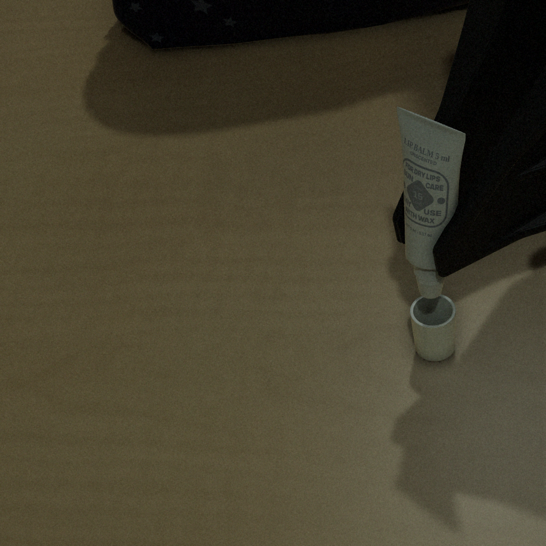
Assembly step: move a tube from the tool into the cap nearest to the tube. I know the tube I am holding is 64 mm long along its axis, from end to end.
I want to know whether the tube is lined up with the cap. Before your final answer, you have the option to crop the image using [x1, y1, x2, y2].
[310, 210, 520, 420]
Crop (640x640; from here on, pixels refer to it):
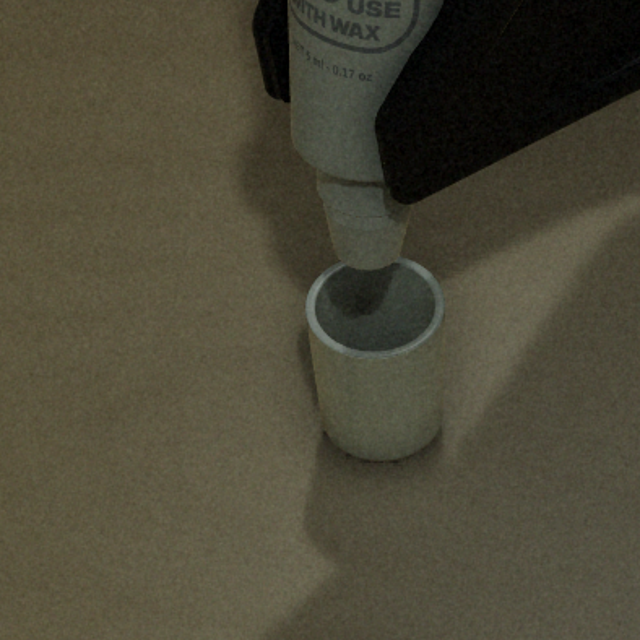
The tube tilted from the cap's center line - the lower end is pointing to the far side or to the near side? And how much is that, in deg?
Near side, 8 deg
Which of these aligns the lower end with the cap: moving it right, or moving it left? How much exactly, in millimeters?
Right, 0.4 mm
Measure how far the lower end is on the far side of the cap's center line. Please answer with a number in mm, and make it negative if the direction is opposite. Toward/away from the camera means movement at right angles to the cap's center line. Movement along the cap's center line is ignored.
-5.5
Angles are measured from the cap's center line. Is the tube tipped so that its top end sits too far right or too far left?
right
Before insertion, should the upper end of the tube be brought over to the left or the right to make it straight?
left
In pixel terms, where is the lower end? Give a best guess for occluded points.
(367, 253)
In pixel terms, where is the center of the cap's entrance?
(374, 305)
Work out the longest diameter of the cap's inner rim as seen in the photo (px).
120 px
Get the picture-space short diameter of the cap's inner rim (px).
89 px
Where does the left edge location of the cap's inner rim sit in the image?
(315, 309)
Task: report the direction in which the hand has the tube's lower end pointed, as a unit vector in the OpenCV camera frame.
[0.08, 0.78, 0.62]
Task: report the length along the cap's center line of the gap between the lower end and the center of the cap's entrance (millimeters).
14.7 mm
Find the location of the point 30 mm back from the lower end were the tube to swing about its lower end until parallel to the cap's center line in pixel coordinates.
(351, 50)
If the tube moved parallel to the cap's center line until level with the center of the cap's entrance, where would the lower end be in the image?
(374, 344)
